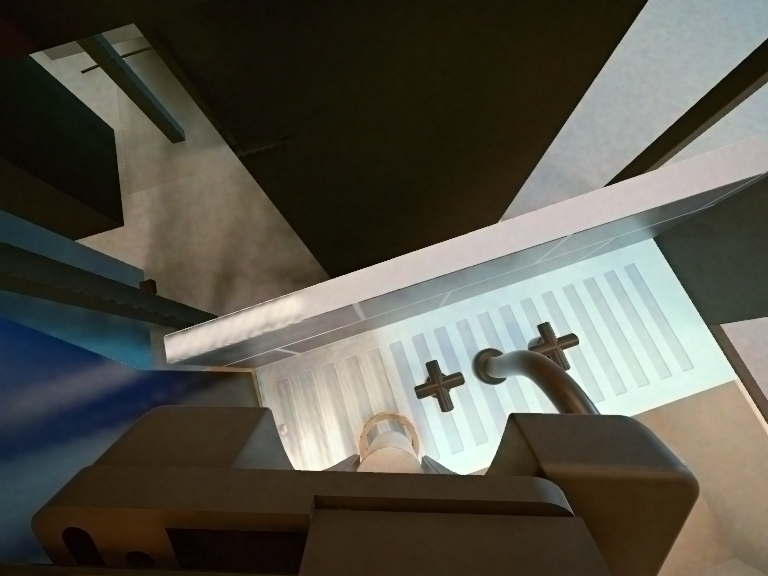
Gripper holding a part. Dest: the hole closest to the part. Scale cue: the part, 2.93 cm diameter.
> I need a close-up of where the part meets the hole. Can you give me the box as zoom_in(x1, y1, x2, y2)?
zoom_in(330, 380, 470, 520)
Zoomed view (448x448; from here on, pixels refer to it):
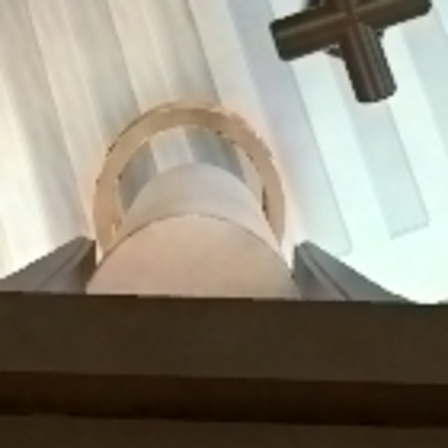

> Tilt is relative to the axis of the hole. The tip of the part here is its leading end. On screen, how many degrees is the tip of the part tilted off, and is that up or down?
5°, down

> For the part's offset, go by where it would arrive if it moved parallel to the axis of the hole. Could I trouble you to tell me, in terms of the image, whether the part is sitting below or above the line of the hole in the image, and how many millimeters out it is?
Below, 4.8 mm

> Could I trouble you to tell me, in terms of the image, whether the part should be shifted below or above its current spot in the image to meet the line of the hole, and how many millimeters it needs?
Above, 4.8 mm

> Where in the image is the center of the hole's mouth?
(189, 210)

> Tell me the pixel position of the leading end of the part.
(195, 242)

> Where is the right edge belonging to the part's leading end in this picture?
(268, 242)

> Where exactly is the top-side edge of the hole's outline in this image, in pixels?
(188, 126)

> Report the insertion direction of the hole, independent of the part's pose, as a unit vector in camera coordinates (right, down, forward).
[0.03, 0.27, 0.96]

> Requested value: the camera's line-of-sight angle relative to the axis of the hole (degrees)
11°

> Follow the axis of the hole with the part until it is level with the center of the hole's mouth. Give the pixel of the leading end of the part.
(196, 235)

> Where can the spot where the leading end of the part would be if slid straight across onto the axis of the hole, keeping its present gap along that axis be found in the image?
(188, 216)

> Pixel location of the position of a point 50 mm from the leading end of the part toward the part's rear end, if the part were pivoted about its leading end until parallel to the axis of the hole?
(193, 320)
